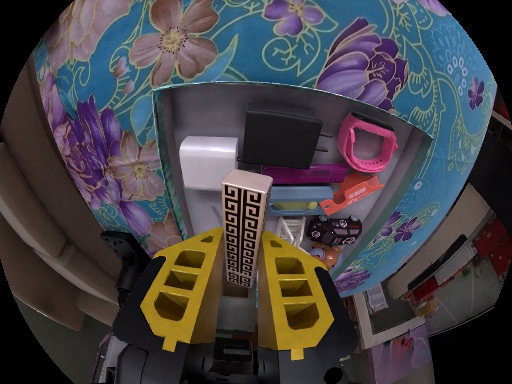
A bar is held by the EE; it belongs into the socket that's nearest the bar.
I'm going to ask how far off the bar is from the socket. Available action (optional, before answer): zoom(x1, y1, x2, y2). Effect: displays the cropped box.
zoom(170, 210, 300, 340)
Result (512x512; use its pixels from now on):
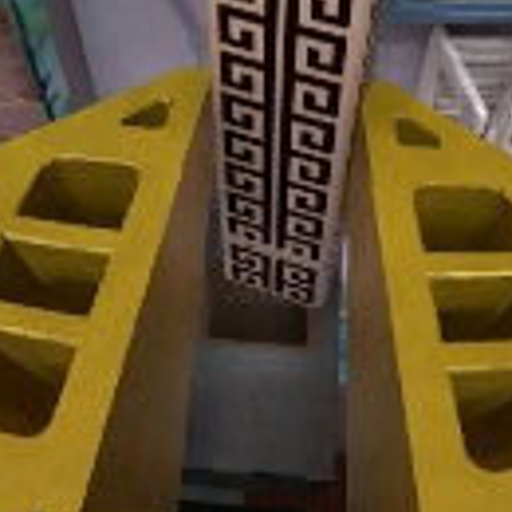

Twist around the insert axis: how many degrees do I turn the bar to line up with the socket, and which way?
15°, counterclockwise

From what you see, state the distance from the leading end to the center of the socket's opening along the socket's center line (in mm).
11.4 mm

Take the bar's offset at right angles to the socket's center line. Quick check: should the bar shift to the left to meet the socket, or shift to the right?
It should shift to the left.

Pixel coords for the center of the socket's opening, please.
(256, 305)

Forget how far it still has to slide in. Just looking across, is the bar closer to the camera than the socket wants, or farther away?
farther away

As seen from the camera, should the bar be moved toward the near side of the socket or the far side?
near

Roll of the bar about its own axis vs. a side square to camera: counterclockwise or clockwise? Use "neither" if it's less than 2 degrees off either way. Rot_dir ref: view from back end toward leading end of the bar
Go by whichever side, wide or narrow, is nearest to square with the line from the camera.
clockwise

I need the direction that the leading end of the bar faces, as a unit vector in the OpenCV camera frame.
[-0.08, 0.82, 0.57]

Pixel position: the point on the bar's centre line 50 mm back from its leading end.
(292, 82)

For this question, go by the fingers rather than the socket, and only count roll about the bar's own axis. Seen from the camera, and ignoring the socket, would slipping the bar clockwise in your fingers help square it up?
No

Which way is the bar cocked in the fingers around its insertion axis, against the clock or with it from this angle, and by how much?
With the clock, 16°

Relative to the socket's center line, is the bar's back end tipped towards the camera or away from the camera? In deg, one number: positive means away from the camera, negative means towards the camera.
5

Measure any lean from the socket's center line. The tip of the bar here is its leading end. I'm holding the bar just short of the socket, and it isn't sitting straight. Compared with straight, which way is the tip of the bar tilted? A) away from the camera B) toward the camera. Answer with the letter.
B

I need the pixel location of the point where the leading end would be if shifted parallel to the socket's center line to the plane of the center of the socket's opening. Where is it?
(281, 290)

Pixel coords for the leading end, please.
(282, 268)
